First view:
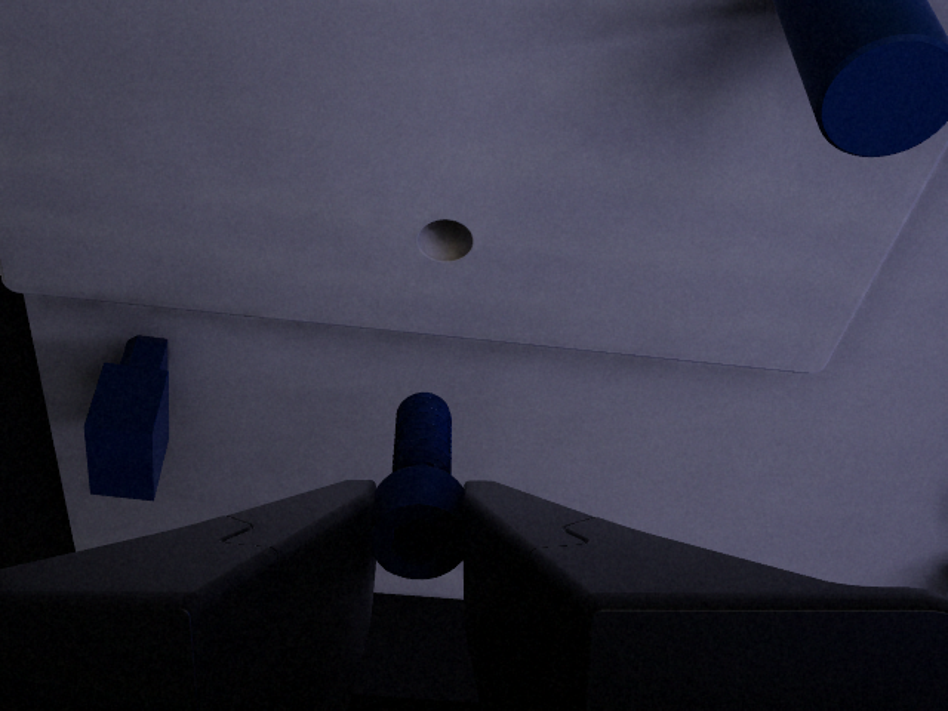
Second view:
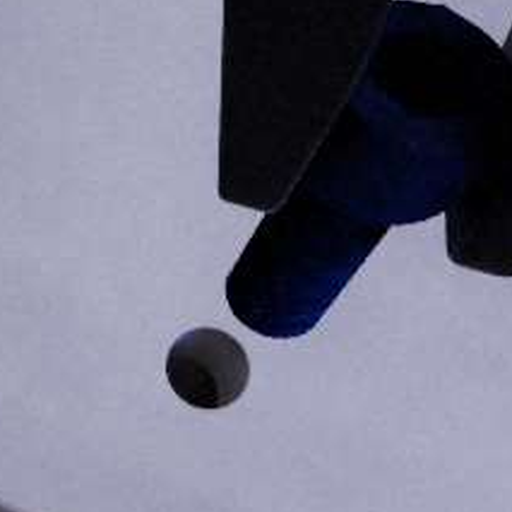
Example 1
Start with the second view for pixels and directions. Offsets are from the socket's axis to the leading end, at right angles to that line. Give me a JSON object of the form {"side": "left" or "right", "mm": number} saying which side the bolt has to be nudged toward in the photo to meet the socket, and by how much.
{"side": "right", "mm": 3}
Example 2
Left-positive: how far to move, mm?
-3 mm
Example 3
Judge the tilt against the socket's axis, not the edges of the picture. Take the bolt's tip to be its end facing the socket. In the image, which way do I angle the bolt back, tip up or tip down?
Tip up
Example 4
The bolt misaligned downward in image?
Yes
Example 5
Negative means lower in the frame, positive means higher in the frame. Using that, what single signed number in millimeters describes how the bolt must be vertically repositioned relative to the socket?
+2 mm
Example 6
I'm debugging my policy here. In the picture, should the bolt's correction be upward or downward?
Upward
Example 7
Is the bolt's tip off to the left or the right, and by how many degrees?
The left, 5°
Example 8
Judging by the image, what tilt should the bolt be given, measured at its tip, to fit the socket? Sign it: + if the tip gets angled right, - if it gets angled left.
5°
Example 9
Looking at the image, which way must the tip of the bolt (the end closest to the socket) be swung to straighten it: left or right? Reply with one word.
right
